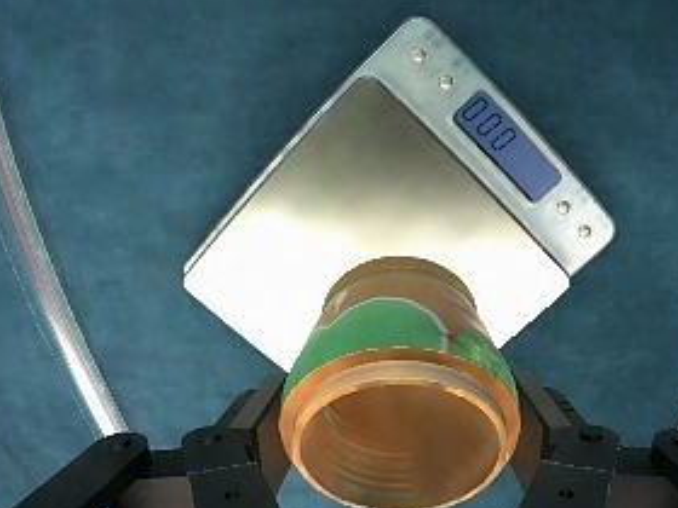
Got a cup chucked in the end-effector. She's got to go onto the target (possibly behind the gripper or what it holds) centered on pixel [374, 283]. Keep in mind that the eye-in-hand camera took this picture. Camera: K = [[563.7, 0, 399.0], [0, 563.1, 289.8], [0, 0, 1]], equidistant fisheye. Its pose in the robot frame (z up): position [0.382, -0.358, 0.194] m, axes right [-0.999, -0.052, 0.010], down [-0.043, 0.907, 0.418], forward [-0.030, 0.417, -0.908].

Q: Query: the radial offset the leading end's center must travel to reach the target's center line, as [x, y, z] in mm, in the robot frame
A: [8.2, -3.6, 0.0]

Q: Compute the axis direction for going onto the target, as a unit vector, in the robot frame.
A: [0.00, 0.00, -1.00]

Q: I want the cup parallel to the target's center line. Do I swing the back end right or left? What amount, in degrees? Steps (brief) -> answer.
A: Leading end at (399, 322)
50 mm back along its center line: (400, 451)
If it were straight, that would be at (401, 425)
The difference has a component of 0.1 px left
At about 4.33 px/mm, that's 0.1 / 4.33 = 0.0 mm
Its back end leans asin(0.0 / 50) = 0° that way
So: 0°

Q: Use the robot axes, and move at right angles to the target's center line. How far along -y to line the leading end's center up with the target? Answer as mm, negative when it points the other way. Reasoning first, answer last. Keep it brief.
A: Move right ≈ -8.1 mm, along [-1.00, -0.02, 0.00]
Move farther from the camera ≈ -3.8 mm, along [-0.02, 1.00, 0.00]
y: -8.1 × -0.02 + -3.8 × 1.0 = -3.6 mm
So: 3.6

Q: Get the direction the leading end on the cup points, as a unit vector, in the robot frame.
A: [0.00, -0.17, -0.99]

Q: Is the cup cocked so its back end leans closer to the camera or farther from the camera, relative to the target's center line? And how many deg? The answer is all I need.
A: farther, 10°

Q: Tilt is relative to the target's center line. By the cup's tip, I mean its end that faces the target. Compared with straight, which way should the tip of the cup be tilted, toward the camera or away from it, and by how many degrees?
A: Away from the camera, 10°

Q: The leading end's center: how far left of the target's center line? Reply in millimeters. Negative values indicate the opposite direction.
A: -8.1

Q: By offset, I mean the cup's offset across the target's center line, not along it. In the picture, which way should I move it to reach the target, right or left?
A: left

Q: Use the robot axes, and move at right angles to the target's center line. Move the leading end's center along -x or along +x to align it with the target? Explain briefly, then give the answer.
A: Move right ≈ -8.1 mm, along [-1.00, -0.02, 0.00]
Move farther from the camera ≈ -3.8 mm, along [-0.02, 1.00, 0.00]
x: -8.1 × -1.0 + -3.8 × -0.02 = 8.2 mm
So: +x

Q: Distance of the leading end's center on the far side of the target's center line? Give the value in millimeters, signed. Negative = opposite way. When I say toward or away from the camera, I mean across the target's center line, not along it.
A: 3.8

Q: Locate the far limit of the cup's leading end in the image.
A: (396, 379)

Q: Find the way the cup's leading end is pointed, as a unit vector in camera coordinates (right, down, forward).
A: [0.00, -0.56, 0.83]

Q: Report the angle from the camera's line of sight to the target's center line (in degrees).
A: 24°

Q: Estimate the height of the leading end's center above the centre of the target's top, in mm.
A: 19.9 mm

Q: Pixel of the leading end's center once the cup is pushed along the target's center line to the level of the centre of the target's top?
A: (398, 294)
